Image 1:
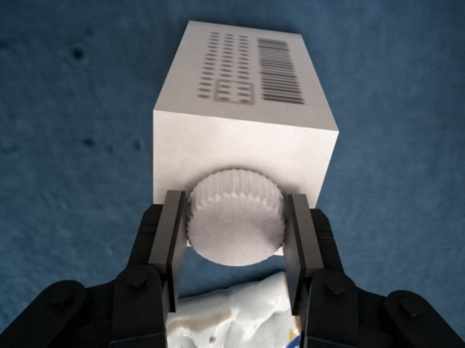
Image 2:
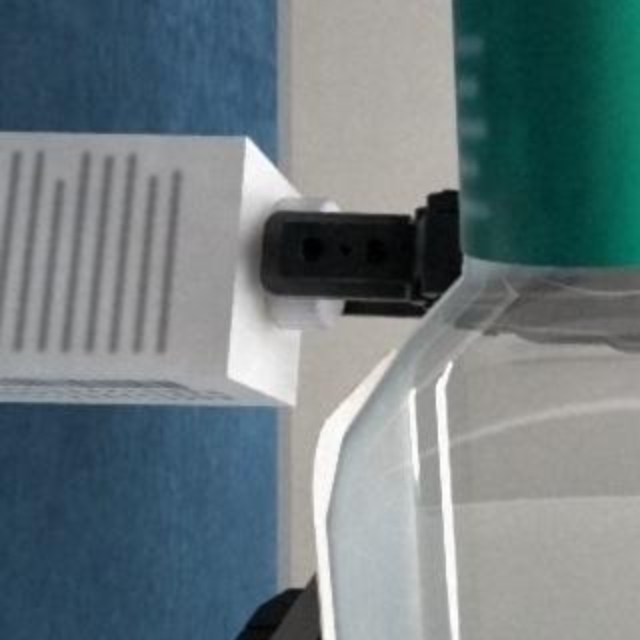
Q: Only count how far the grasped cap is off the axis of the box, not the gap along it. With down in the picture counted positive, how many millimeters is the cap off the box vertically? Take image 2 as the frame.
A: -5 mm
